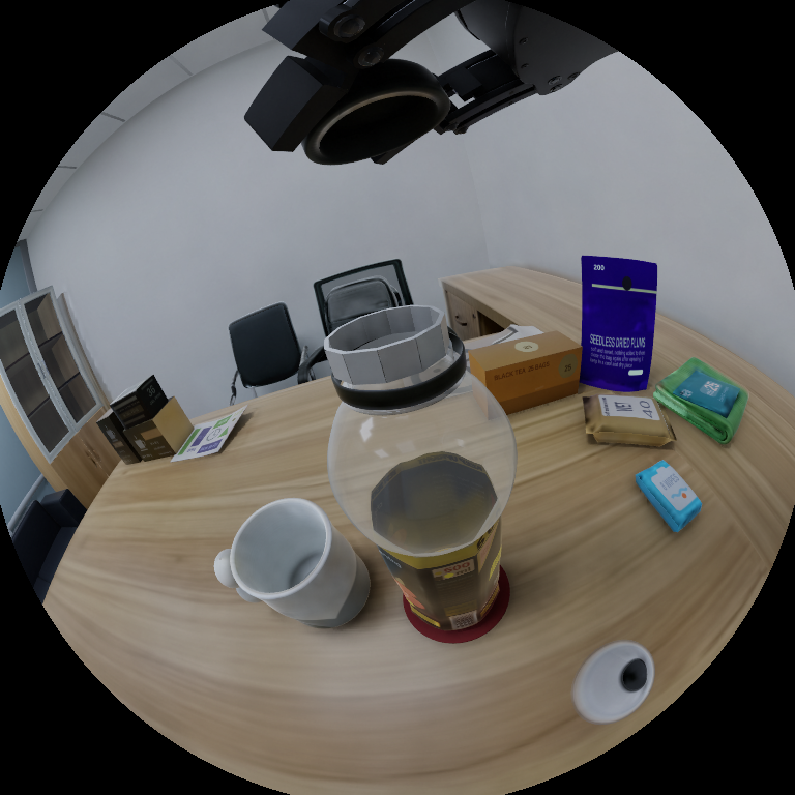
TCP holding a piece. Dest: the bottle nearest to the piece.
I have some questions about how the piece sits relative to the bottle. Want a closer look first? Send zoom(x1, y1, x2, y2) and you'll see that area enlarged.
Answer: zoom(280, 20, 690, 430)
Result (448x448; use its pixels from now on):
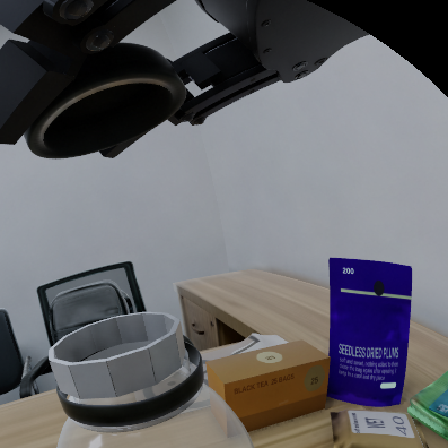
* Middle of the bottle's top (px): (112, 333)
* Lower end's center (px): (109, 120)
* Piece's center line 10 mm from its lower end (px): (94, 93)
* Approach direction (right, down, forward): [0.23, 0.82, 0.53]
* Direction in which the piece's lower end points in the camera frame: [0.37, 0.82, 0.43]
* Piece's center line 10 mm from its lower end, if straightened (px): (100, 90)
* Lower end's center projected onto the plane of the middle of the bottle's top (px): (157, 318)

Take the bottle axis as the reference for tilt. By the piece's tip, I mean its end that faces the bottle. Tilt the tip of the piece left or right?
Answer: Left

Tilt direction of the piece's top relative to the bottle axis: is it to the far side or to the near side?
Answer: Far side

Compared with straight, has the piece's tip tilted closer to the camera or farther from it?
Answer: Closer to the camera.

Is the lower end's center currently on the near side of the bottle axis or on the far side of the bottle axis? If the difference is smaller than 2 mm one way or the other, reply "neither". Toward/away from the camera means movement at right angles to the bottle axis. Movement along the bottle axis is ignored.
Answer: Far side

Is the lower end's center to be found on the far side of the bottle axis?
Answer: Yes

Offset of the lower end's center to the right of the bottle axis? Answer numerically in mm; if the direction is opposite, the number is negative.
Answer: 12.7
